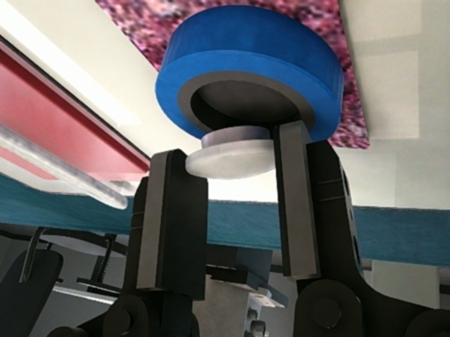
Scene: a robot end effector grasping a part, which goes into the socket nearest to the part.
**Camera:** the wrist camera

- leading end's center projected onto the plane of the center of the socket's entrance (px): (238, 122)
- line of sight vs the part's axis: 74 degrees
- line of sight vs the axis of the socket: 59 degrees
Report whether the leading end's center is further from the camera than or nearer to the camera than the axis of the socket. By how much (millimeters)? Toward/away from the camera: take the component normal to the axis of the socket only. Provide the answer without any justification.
5.3 mm further
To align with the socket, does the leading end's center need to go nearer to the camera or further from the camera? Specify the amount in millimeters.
5.3 mm nearer
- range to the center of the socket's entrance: 10.9 cm
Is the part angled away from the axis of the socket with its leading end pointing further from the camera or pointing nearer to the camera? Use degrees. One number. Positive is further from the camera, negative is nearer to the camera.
-11
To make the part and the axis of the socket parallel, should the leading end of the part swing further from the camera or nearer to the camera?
further
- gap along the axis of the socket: 4.6 mm
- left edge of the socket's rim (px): (190, 103)
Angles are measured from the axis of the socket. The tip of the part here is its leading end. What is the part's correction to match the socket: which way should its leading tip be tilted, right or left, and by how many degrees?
Right, 19 degrees
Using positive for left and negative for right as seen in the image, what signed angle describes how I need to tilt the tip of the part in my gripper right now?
-19°
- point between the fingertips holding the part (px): (236, 174)
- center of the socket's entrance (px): (244, 114)
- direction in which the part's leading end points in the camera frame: [-0.12, -0.97, 0.20]
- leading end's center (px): (235, 136)
